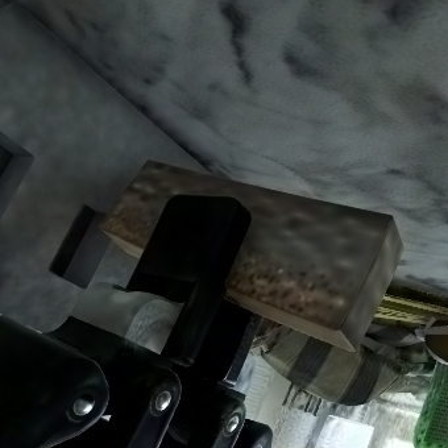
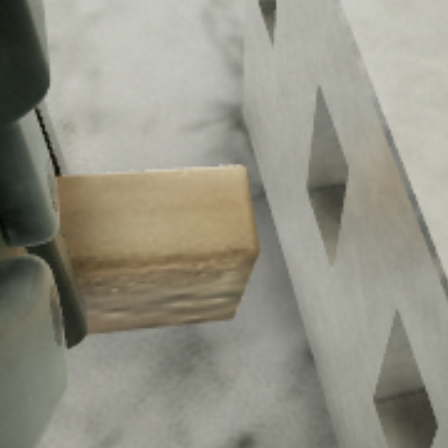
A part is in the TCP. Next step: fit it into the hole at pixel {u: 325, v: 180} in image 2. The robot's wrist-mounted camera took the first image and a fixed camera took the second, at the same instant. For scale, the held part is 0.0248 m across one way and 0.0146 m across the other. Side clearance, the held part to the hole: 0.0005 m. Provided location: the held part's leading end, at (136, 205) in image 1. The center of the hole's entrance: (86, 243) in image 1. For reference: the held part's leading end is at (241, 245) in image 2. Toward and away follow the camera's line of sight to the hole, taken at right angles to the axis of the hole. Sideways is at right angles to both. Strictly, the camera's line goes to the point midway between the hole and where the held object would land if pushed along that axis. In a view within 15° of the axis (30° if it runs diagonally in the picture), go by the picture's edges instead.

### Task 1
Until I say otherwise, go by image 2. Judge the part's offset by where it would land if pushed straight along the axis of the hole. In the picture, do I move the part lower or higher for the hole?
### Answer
Move it higher in the picture.
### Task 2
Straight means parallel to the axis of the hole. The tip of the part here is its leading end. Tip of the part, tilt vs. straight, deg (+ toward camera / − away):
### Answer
-3.9°
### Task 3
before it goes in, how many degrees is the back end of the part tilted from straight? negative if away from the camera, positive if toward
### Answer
+3.9°
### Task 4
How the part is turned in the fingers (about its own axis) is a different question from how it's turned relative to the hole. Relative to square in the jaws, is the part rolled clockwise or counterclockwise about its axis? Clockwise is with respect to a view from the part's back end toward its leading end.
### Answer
Clockwise
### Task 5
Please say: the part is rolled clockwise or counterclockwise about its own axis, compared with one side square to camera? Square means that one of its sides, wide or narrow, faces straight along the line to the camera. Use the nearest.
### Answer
Counterclockwise
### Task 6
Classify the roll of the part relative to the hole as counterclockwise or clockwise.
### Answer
Clockwise
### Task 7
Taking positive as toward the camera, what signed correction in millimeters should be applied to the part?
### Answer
+14 mm
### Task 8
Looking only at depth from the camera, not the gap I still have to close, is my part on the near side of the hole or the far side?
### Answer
It's on the far side.
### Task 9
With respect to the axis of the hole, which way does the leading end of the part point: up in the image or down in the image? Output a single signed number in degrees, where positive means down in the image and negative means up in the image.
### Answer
6.2
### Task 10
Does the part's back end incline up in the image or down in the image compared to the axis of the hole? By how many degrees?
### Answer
Up, 6.2°
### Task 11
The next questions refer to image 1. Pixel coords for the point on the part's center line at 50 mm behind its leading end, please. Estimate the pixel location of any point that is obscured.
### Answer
(275, 255)
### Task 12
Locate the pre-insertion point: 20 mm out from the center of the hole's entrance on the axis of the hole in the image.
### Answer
(127, 256)
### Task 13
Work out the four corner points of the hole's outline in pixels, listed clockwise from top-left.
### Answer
(87, 193), (122, 217), (85, 290), (47, 270)
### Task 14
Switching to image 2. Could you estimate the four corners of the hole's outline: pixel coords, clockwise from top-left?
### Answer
(318, 80), (349, 169), (332, 272), (306, 189)
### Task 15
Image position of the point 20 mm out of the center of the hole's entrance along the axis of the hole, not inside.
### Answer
(185, 205)
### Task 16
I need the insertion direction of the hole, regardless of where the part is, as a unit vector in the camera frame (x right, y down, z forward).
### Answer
[0.94, -0.16, 0.29]
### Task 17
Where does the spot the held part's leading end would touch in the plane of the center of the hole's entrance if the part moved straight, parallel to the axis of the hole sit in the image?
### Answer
(315, 230)
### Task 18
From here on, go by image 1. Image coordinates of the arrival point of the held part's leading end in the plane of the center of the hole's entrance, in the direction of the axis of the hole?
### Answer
(112, 201)
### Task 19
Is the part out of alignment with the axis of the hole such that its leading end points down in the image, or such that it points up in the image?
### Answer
Up
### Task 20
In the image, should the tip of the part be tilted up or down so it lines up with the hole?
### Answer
down
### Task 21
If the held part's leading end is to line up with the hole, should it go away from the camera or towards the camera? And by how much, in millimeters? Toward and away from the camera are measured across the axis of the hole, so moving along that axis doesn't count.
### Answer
Towards, 6 mm
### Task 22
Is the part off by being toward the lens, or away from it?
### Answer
Away from the lens, 6 mm.
